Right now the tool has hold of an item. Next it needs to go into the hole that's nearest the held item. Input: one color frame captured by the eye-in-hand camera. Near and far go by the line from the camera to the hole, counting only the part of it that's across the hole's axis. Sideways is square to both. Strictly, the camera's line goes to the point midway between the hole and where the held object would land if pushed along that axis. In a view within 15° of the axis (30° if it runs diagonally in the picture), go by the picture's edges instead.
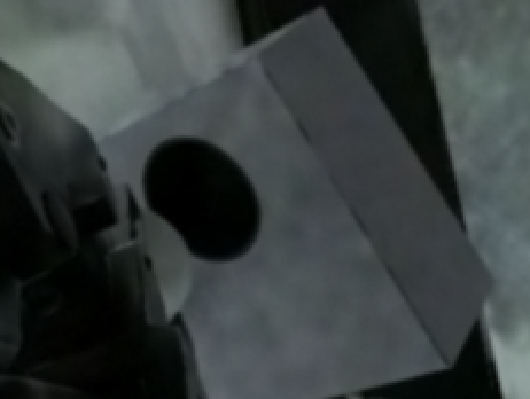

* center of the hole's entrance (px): x=199, y=199
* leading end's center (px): x=140, y=256
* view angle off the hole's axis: 42°
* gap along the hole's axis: 11.6 mm
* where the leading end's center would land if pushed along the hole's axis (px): x=171, y=228
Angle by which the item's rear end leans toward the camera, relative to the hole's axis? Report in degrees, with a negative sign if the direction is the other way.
+2
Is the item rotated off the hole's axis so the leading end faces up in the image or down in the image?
up
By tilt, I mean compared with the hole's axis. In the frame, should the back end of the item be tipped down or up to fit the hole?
up
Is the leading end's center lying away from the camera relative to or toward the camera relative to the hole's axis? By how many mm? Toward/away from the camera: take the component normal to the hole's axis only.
10.5 mm away
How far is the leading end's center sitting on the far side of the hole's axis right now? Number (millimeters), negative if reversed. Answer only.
+10.5
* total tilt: 6°
